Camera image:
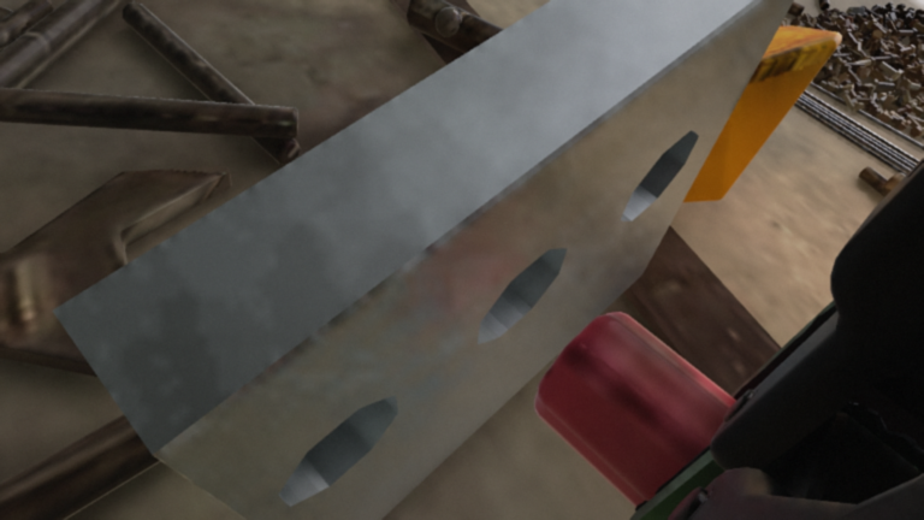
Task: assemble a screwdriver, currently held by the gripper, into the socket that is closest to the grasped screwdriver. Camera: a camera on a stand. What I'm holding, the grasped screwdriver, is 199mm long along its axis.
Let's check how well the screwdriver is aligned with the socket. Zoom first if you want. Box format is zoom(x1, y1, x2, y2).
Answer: zoom(450, 160, 810, 520)
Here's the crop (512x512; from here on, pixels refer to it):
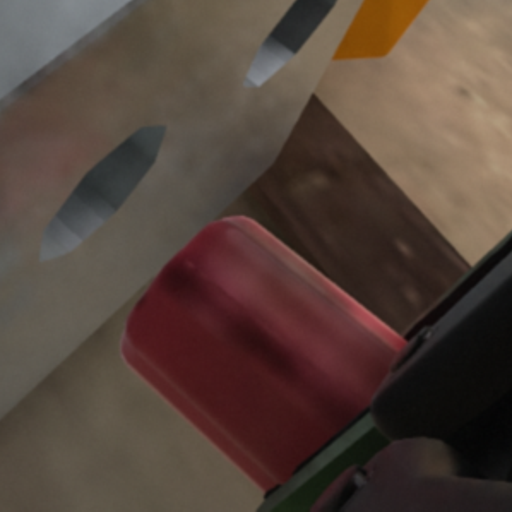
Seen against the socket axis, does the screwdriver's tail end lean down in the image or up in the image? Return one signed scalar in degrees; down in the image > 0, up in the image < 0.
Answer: -2
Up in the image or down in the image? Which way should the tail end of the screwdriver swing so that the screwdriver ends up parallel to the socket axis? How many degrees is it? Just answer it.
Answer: 2° down
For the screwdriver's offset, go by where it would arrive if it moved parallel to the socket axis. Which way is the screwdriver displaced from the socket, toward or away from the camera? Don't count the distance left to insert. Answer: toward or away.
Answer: toward
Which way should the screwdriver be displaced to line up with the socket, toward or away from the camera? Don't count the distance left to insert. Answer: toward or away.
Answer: away
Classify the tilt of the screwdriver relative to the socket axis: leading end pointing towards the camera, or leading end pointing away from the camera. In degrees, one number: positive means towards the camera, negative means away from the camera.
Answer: -2
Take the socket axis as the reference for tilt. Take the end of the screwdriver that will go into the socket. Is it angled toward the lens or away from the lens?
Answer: Away from the lens
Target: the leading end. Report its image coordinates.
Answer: (171, 277)
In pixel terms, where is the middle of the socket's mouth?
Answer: (103, 193)
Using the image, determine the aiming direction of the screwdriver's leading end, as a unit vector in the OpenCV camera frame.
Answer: [-0.70, -0.59, 0.39]
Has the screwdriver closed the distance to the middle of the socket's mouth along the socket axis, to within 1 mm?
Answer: no
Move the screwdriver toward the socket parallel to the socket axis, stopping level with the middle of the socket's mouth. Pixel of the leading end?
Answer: (85, 197)
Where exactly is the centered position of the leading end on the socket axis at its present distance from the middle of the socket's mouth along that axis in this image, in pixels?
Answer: (186, 269)
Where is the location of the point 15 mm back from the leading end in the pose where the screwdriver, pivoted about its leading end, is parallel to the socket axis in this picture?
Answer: (264, 363)
